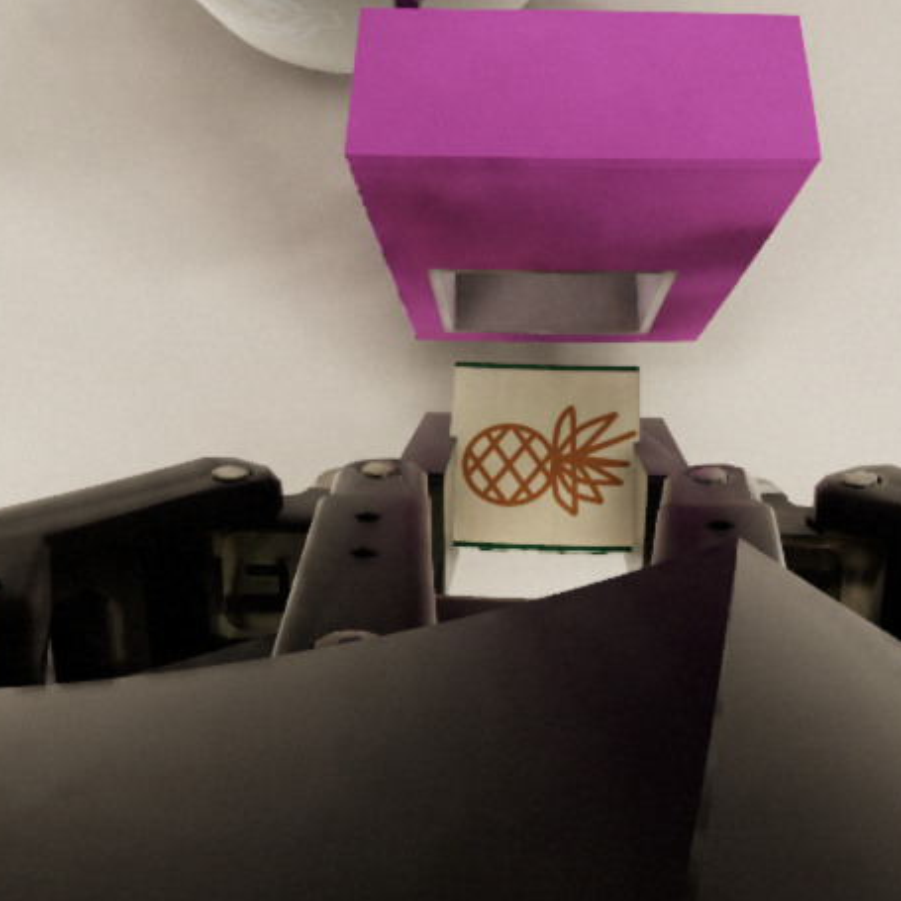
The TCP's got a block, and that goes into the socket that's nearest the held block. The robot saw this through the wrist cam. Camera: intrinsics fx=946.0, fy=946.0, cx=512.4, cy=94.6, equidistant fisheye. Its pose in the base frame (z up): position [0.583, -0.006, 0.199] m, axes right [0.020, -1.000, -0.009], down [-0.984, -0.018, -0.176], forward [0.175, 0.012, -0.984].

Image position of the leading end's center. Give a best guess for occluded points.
(548, 382)
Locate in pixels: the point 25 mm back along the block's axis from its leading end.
(542, 525)
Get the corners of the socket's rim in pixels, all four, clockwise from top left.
(438, 272), (666, 274), (639, 331), (453, 330)
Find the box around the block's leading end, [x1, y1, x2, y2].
[454, 361, 640, 399]
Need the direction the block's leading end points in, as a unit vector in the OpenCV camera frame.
[0.04, -0.88, 0.48]
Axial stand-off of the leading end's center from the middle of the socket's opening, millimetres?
10.4 mm
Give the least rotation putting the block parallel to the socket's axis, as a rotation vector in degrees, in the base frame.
[1, 0, 2]
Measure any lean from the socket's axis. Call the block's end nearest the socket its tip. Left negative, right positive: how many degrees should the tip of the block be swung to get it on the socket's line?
-2°
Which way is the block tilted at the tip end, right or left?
Right
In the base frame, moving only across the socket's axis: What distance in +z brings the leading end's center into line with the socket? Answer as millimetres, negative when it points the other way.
11.6
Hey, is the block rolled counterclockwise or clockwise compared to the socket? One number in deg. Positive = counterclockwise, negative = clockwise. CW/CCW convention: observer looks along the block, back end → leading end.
2
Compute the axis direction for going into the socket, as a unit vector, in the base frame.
[0.95, 0.01, -0.32]
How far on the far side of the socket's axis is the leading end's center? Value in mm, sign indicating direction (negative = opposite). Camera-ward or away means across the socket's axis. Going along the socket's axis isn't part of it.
12.2
